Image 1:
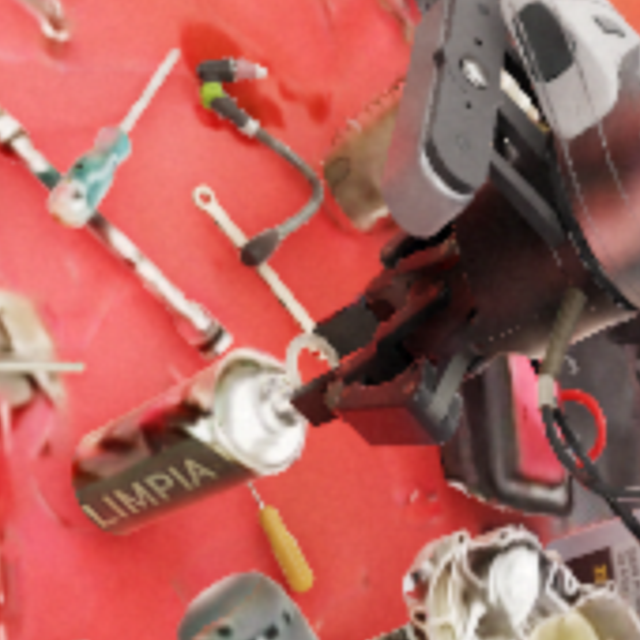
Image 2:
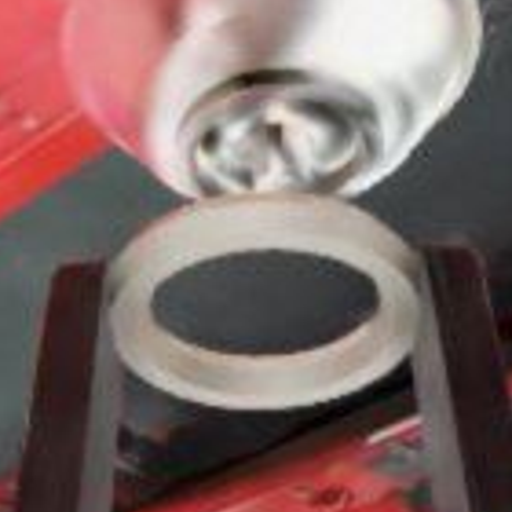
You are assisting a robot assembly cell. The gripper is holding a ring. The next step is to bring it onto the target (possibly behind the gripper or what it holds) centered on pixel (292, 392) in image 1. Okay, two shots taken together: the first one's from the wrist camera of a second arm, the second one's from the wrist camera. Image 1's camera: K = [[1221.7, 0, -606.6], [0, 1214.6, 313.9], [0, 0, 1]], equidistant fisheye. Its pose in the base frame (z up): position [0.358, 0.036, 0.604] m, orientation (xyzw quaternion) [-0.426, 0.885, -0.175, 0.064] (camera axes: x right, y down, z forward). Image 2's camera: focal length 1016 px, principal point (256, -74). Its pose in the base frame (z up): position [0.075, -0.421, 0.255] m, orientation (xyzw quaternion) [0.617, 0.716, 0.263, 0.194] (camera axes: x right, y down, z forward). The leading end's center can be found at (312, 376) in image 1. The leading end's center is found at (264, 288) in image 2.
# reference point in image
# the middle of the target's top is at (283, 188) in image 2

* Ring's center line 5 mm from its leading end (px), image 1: (319, 373)
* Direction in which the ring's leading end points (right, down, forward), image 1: [-0.07, 0.36, 0.93]
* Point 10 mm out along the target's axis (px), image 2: (288, 251)
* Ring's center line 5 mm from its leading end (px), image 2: (265, 324)
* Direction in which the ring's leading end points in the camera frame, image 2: [-0.03, -0.60, 0.80]
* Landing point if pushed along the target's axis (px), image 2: (258, 193)
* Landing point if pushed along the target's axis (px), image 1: (293, 386)

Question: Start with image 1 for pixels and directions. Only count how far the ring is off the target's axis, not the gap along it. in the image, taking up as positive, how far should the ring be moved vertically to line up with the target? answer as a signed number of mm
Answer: -2 mm

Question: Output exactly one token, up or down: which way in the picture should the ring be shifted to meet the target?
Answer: down

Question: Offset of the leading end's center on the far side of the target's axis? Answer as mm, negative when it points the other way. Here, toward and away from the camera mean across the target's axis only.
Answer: 2

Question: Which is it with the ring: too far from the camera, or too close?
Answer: Too far from the camera, 2 mm.

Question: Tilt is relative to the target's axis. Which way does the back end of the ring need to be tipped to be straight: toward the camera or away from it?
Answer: The back end needs to be tipped toward the camera.
